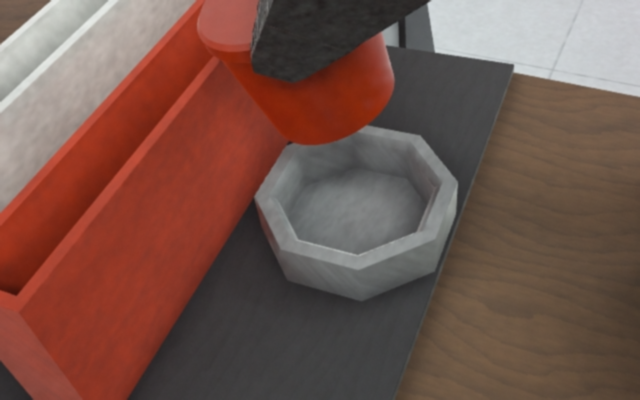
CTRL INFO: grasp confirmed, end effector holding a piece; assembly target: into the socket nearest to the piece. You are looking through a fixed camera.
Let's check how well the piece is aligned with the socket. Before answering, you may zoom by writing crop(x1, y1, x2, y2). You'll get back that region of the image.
crop(210, 20, 590, 400)
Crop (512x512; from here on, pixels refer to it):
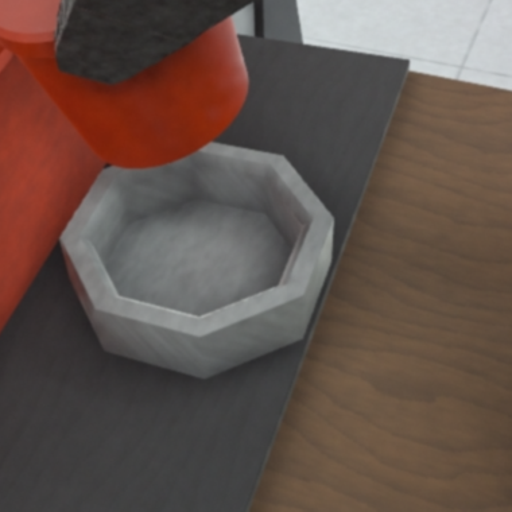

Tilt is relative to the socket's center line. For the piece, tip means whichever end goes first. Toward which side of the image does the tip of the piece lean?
Right

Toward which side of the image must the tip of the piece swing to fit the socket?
Left

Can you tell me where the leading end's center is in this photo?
[166, 106]

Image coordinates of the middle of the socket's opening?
[194, 227]

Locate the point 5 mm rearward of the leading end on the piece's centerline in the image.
[156, 86]

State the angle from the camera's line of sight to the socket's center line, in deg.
44

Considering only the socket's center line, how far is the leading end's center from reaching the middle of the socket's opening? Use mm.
33.7 mm

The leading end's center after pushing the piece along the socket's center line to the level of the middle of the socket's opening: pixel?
[180, 230]
